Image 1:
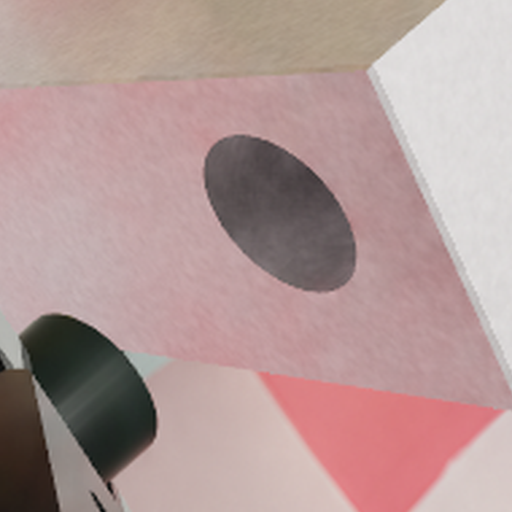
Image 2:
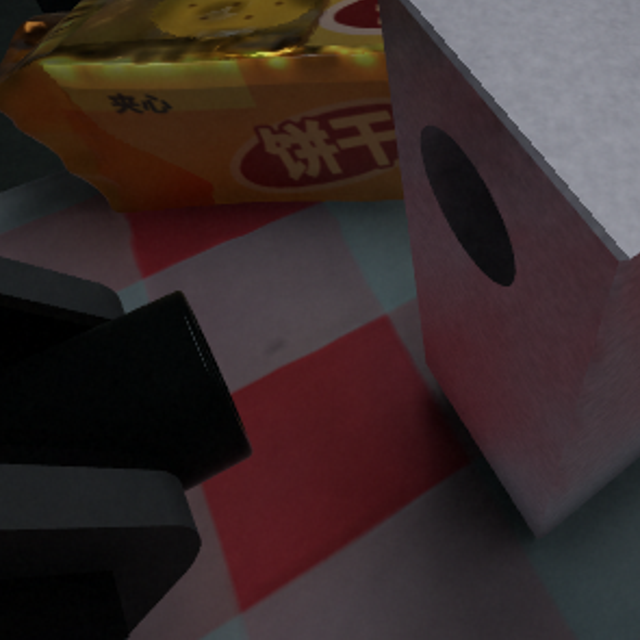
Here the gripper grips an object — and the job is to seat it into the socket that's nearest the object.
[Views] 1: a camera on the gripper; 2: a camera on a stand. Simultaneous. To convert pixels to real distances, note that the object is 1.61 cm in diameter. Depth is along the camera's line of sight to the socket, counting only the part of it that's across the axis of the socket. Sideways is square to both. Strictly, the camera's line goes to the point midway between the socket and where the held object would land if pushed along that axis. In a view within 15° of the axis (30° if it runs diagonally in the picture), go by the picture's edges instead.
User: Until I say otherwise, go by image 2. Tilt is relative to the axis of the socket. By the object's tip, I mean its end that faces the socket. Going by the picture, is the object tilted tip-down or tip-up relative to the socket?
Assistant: tip-down
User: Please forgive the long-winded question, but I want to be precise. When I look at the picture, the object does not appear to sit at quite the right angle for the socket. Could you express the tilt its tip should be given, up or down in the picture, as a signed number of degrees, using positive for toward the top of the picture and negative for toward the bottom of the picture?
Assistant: +3°
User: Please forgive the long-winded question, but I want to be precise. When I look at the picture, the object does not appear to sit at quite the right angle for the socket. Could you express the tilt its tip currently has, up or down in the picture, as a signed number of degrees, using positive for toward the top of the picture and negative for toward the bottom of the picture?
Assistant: -3°
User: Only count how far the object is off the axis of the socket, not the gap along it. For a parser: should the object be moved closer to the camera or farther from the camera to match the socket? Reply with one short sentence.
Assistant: It should be moved closer to the camera.
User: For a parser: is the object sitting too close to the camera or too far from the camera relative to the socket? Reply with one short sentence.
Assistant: It is too far from the camera.
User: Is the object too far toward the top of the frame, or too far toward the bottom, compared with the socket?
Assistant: Too far toward the bottom
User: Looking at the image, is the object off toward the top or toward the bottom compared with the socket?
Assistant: It's off toward the bottom of the image.
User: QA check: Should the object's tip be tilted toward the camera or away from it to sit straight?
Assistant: The tip should be tilted 2° toward the camera.
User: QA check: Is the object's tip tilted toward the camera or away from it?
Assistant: The tip is tilted 2° away from the camera.
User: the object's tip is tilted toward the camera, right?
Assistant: no
